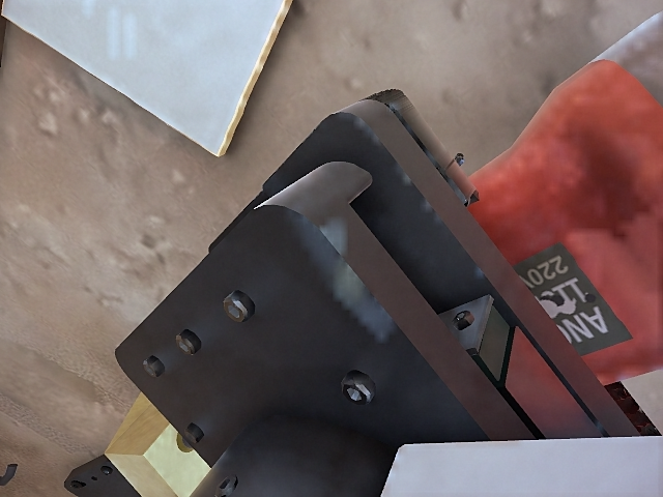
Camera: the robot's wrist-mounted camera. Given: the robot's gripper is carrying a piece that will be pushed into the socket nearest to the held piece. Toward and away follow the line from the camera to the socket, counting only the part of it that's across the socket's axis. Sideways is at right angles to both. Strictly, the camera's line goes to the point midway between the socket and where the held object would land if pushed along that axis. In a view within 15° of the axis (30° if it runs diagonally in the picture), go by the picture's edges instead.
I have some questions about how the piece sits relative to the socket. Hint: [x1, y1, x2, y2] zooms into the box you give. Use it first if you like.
[120, 387, 230, 497]
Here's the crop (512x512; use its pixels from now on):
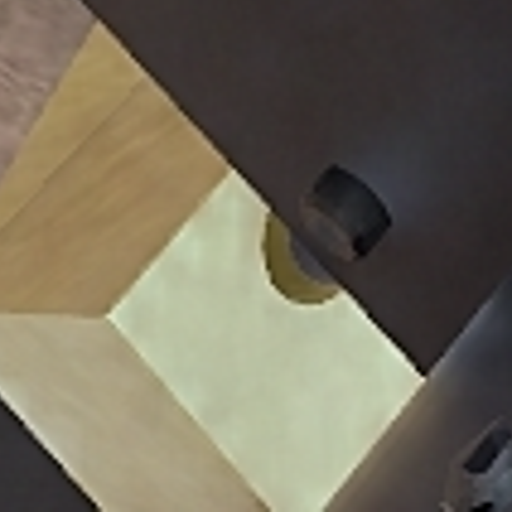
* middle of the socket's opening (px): x=320, y=232
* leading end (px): x=333, y=232
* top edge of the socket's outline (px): x=330, y=161
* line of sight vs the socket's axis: 36 deg
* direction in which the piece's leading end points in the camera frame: [-0.67, 0.50, 0.55]
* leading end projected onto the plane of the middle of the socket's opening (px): x=323, y=232
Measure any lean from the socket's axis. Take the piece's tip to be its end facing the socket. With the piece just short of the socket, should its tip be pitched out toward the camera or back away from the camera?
Out toward the camera
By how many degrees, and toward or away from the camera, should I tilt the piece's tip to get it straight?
11 degrees, toward the camera.
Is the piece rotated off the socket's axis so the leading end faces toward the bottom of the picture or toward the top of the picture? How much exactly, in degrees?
down, 12 deg
